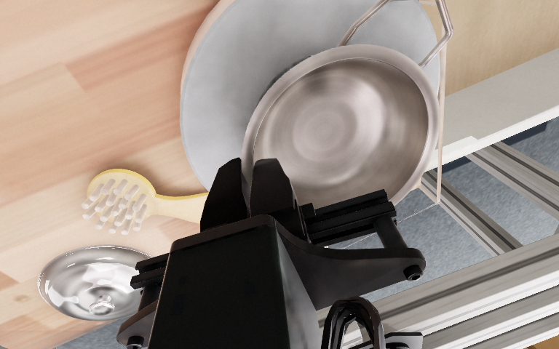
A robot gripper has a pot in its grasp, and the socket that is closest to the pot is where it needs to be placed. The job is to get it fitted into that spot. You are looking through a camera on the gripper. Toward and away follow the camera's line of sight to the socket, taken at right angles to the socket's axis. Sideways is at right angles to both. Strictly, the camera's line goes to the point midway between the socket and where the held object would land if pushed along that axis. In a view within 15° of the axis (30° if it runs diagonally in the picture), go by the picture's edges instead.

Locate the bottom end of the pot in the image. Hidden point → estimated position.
[323, 131]

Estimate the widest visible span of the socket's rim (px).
143

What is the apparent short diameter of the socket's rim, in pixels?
117

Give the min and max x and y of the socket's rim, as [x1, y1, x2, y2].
[252, 53, 383, 182]

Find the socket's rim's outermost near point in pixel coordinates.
[277, 75]

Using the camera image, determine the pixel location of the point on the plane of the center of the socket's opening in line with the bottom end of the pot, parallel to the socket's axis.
[319, 127]

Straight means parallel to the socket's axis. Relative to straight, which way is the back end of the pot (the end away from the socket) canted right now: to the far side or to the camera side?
Camera side

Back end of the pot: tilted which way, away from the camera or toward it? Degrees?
Toward the camera, 5°

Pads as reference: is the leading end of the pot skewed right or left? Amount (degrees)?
7° left
